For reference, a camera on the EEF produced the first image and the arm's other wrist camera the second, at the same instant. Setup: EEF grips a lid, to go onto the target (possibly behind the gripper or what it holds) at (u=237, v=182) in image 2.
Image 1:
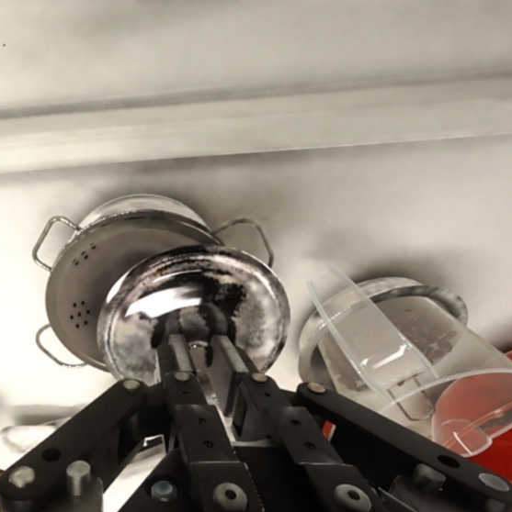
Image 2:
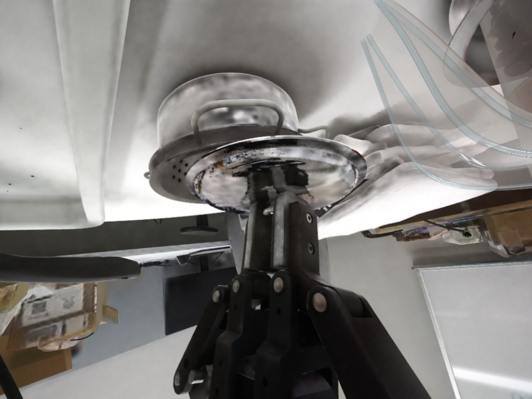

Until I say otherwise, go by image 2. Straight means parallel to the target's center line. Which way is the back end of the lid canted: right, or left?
It's canted left.
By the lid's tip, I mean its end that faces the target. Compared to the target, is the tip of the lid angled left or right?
Right.
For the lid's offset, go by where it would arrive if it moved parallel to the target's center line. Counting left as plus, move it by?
22.0 mm
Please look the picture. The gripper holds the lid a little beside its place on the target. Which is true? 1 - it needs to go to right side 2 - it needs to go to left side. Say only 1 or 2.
2
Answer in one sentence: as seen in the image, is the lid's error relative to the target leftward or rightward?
Its error is rightward.
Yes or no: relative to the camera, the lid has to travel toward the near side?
No
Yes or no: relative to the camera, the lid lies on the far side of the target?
No
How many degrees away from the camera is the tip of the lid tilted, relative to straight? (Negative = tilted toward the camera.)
5°
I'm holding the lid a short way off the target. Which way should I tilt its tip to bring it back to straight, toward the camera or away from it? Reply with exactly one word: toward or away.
toward
